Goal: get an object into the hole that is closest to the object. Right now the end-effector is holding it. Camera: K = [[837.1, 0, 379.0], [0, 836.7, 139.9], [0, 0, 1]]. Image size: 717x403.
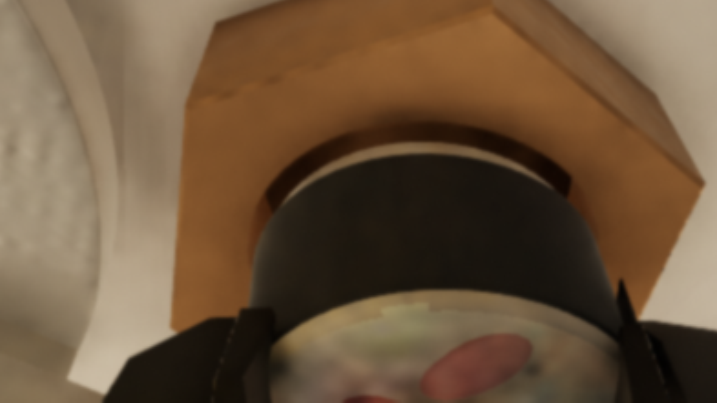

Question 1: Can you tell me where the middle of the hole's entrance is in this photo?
[422, 263]
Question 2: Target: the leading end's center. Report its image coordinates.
[420, 250]
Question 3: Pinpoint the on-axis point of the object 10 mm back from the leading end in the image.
[426, 324]
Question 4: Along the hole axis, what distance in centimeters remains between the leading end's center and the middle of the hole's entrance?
0.16 cm
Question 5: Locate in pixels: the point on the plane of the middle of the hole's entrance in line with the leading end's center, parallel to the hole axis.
[420, 240]
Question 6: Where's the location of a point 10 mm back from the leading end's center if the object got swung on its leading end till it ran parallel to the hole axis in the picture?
[425, 319]
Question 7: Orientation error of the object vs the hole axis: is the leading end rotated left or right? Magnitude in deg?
0.3° left
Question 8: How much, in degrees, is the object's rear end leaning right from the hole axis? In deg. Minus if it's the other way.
+0.3
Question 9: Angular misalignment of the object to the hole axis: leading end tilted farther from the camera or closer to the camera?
Closer
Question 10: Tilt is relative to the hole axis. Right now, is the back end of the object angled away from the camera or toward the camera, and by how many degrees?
Away from the camera, 3.8 degrees
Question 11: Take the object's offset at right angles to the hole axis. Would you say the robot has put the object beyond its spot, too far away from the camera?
No
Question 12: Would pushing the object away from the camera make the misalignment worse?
No
